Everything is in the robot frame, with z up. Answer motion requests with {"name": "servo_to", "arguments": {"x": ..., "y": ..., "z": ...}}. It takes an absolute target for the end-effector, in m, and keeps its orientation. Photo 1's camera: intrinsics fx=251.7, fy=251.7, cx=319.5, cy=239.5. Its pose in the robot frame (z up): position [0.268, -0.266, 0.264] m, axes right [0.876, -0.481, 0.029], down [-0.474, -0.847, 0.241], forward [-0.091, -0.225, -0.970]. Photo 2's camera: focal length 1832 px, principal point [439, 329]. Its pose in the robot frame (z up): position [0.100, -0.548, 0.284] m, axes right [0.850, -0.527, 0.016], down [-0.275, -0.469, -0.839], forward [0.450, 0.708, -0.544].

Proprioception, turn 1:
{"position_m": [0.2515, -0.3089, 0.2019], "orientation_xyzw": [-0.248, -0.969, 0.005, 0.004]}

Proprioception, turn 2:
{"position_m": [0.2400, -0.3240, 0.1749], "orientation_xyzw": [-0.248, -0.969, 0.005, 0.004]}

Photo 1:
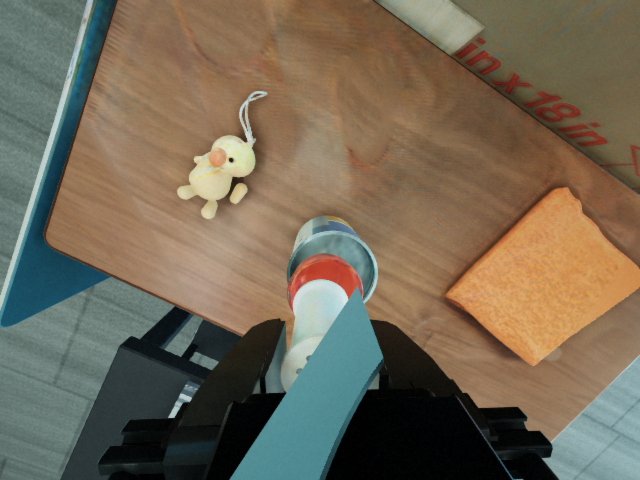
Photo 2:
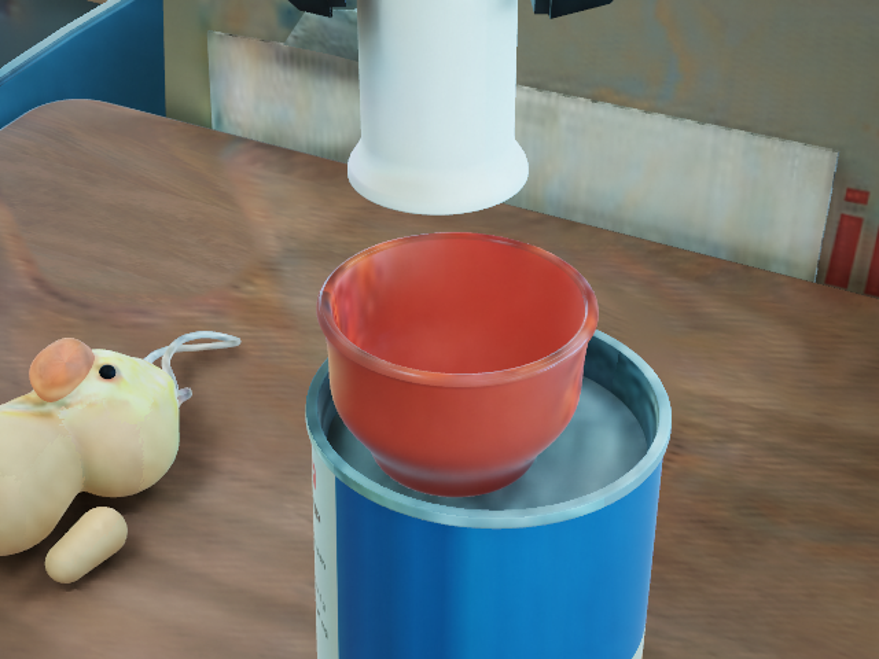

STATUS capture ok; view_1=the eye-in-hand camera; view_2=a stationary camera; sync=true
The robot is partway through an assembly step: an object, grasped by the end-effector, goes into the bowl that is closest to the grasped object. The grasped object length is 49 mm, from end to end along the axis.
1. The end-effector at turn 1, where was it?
[0.2515, -0.3089, 0.2019]
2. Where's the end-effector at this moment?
[0.2400, -0.3240, 0.1749]
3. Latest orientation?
[-0.248, -0.969, 0.005, 0.004]
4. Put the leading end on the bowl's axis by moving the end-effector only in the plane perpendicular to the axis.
{"name": "servo_to", "arguments": {"x": 0.2408, "y": -0.3297, "z": 0.1749}}
